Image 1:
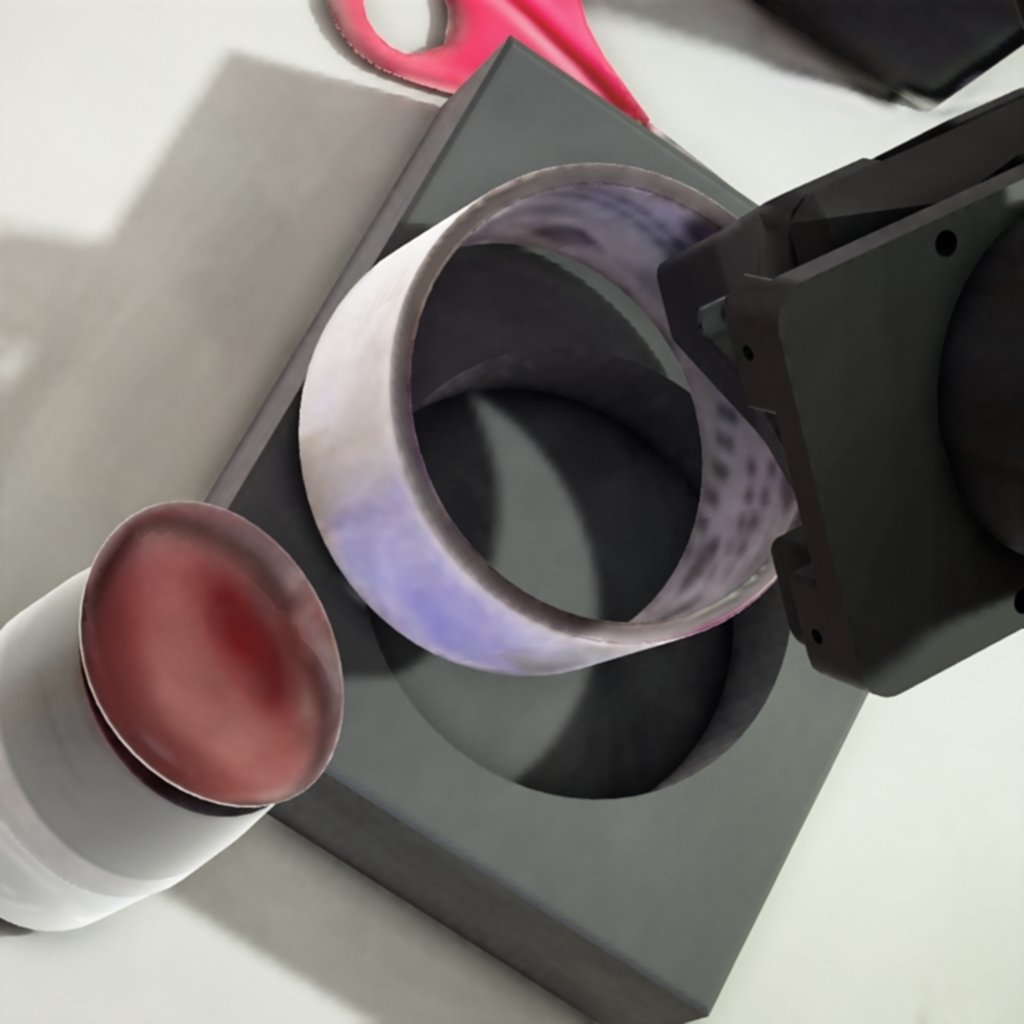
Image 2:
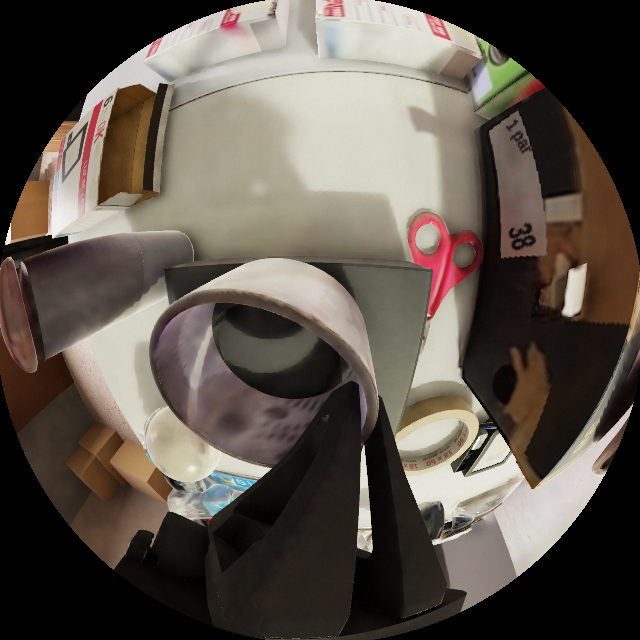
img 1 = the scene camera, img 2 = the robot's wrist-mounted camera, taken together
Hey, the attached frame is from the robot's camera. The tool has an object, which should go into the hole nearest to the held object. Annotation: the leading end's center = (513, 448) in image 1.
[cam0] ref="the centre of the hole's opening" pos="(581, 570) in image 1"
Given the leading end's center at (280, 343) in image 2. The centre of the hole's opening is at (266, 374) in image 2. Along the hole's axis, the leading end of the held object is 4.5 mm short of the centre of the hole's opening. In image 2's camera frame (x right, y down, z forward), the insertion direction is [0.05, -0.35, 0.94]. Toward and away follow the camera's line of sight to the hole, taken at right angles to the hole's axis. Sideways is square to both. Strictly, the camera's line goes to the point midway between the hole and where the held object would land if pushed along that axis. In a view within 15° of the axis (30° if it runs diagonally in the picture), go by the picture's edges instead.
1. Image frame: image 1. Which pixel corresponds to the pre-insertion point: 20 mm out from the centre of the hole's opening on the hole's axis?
(625, 543)
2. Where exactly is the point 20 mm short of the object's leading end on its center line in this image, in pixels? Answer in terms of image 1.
(561, 427)
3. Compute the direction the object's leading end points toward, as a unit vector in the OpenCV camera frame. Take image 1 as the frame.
[-0.40, 0.16, 0.90]
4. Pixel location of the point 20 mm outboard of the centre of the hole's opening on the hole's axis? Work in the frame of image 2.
(255, 398)
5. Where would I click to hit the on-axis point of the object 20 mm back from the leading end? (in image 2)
(268, 368)
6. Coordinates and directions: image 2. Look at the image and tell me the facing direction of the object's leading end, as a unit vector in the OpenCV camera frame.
[0.09, -0.42, 0.90]
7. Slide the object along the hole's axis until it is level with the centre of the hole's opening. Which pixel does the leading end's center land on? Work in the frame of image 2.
(282, 339)
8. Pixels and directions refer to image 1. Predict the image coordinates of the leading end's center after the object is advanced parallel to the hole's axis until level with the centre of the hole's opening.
(504, 455)
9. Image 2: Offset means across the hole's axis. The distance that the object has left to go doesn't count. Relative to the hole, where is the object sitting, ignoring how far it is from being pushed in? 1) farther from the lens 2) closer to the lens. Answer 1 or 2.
2
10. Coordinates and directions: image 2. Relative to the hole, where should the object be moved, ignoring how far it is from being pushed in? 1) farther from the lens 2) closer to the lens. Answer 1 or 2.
1
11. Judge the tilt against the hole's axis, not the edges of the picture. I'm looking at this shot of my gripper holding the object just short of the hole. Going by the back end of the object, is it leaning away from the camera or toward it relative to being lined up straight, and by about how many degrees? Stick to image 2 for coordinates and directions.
Away from the camera, 5.5°
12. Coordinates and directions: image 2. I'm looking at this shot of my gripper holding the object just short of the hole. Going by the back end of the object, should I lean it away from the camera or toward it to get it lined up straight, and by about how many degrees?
Toward the camera, 5.5°
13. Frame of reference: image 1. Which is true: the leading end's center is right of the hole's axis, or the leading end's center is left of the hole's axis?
left
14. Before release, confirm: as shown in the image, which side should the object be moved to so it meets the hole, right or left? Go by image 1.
Right
